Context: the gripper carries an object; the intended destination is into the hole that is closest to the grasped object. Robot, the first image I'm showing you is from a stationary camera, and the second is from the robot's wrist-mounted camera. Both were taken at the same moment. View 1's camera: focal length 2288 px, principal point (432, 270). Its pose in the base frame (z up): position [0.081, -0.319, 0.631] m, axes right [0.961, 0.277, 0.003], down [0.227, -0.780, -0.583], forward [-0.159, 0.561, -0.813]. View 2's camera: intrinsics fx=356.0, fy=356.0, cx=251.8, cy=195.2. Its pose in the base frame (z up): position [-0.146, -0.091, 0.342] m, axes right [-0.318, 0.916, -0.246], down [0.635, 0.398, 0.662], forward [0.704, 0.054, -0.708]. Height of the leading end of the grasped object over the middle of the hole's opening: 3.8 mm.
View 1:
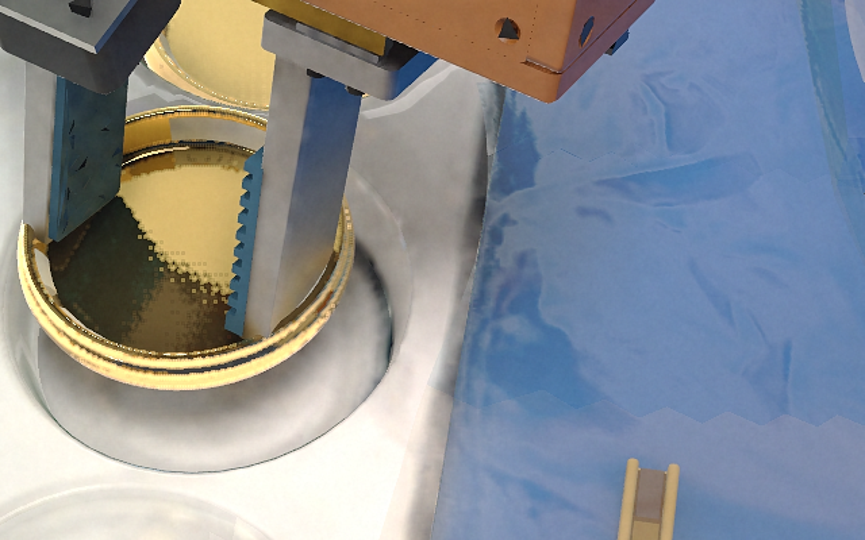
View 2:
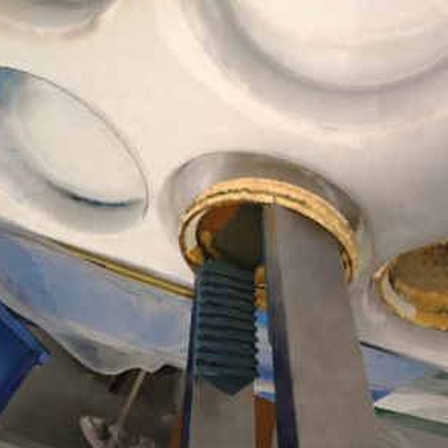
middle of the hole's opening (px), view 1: (205, 288)
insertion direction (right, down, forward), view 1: [0.00, 0.58, 0.81]
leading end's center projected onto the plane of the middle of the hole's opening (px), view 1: (190, 270)
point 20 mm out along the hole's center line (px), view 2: (245, 278)
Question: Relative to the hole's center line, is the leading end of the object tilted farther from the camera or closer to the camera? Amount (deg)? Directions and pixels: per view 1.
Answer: closer, 1 degree
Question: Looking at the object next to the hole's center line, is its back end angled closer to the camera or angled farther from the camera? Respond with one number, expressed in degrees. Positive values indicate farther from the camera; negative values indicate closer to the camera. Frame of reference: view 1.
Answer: 1
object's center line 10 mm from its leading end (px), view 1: (184, 229)
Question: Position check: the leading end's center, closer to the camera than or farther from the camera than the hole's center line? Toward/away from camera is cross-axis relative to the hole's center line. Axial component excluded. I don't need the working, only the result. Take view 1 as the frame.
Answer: farther
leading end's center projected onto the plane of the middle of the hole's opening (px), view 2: (270, 234)
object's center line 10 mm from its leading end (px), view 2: (262, 262)
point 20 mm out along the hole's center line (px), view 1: (197, 229)
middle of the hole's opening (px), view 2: (258, 237)
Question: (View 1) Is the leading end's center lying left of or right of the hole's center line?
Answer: left
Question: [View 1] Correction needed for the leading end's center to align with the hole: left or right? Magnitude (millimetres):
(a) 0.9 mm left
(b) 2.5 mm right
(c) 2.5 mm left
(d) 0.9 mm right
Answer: b
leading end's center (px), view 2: (268, 241)
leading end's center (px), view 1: (188, 259)
